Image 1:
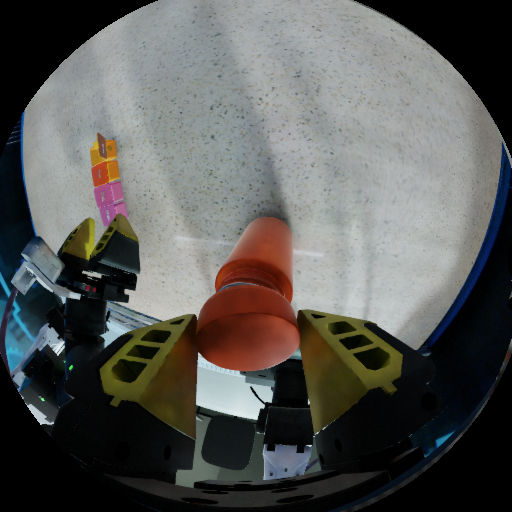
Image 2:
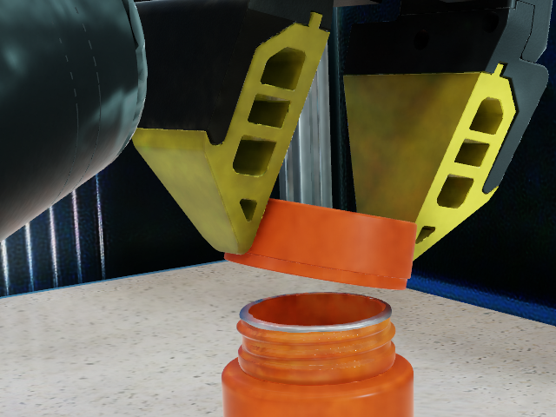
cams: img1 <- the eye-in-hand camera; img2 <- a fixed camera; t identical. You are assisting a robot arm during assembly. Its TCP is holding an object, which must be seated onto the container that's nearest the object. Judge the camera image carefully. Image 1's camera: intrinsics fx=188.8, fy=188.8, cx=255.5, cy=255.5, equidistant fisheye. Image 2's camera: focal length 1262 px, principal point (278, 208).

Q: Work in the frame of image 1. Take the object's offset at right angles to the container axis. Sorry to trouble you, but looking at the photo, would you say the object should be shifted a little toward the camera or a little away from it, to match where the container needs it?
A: away
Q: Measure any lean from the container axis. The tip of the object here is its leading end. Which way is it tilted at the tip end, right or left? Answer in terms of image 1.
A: left
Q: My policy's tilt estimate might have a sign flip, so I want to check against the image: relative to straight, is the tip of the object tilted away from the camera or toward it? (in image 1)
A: The tip is tilted away from the camera.
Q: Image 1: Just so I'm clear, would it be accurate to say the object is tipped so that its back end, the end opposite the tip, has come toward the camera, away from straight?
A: Yes
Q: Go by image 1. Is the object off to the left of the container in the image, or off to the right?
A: It's off to the right.
